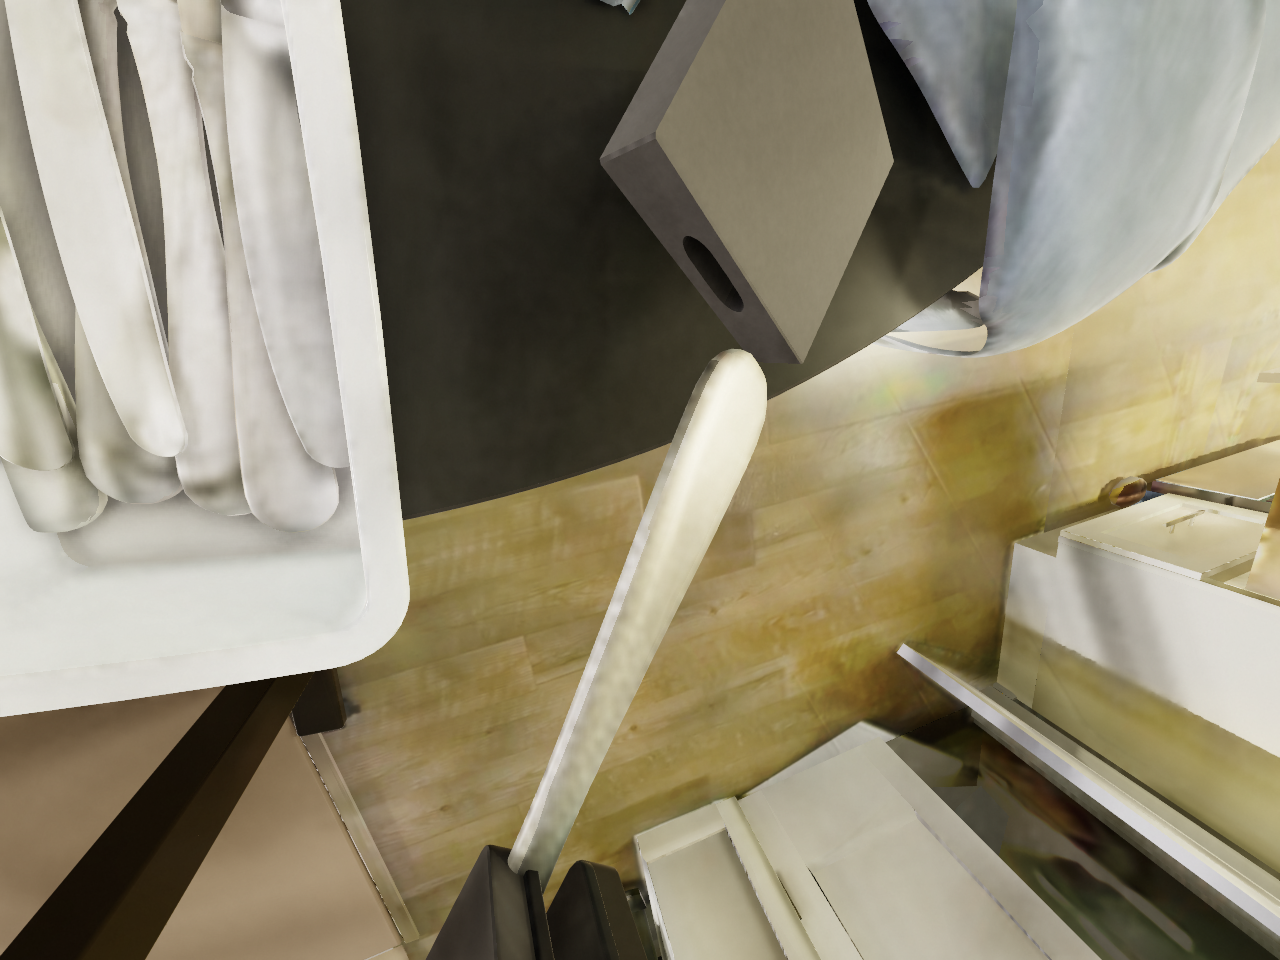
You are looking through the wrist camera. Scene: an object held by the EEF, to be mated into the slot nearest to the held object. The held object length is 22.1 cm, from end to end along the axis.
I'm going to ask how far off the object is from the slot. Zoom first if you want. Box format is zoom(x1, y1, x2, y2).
zoom(350, 10, 1080, 740)
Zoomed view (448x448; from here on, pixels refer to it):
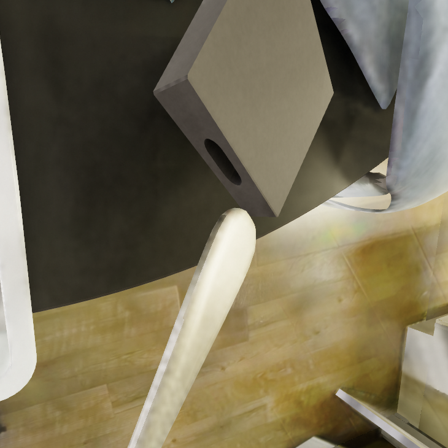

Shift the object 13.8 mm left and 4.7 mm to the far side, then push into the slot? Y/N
No. Tilt the object's back end 6° to the far side, pivoting on its leading end. Then make that move, and slide it straight in.

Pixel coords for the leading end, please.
[247, 215]

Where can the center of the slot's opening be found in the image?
[224, 164]

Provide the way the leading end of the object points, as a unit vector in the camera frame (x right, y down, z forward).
[0.42, -0.88, 0.22]

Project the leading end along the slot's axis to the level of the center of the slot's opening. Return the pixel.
[266, 173]
